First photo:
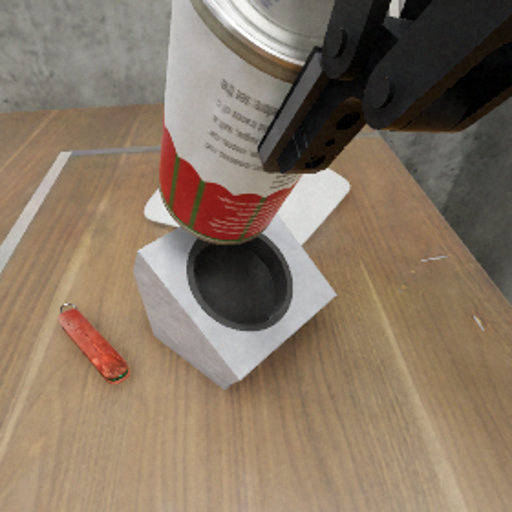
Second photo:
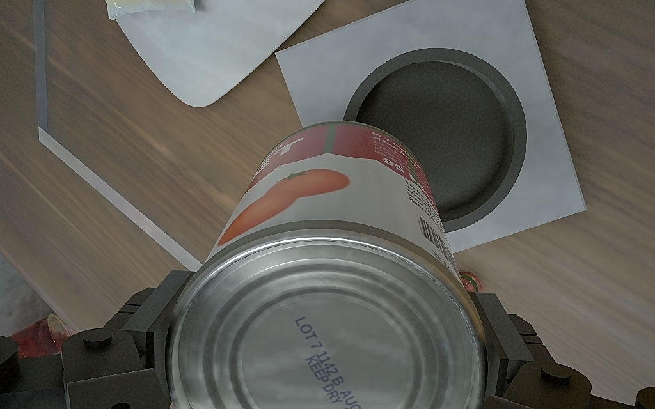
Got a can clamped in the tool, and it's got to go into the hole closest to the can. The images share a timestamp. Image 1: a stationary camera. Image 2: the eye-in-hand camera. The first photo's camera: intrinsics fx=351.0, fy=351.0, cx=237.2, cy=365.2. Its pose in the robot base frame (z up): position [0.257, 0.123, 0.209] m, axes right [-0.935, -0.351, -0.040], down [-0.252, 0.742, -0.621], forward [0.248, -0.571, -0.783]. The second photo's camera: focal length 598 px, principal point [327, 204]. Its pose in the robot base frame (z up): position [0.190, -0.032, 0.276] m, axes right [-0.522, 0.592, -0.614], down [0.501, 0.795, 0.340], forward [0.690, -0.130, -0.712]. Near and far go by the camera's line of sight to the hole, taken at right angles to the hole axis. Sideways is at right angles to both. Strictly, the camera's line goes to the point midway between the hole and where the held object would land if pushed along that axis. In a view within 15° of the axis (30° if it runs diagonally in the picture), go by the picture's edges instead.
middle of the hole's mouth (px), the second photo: [432, 143]
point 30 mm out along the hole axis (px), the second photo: [440, 152]
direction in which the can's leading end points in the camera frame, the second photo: [0.05, -0.34, 0.94]
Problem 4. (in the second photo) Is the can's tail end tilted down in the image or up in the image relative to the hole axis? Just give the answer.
down
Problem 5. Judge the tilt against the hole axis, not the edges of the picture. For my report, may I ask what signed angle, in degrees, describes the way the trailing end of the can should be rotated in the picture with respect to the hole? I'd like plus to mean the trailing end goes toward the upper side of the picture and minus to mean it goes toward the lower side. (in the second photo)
+8°
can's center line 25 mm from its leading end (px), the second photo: [337, 237]
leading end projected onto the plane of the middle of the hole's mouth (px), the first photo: [198, 230]
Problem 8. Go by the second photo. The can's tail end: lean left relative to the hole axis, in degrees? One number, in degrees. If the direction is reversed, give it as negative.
-1
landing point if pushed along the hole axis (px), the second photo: [345, 189]
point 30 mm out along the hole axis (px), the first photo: [262, 255]
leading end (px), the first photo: [219, 188]
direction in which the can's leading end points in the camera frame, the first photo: [-0.27, 0.13, 0.96]
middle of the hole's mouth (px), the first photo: [242, 276]
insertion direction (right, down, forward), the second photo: [0.07, -0.20, 0.98]
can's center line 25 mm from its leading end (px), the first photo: [231, 156]
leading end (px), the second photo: [340, 210]
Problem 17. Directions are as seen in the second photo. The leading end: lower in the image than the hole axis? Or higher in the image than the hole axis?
lower
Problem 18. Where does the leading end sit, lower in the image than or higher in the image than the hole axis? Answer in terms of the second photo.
lower
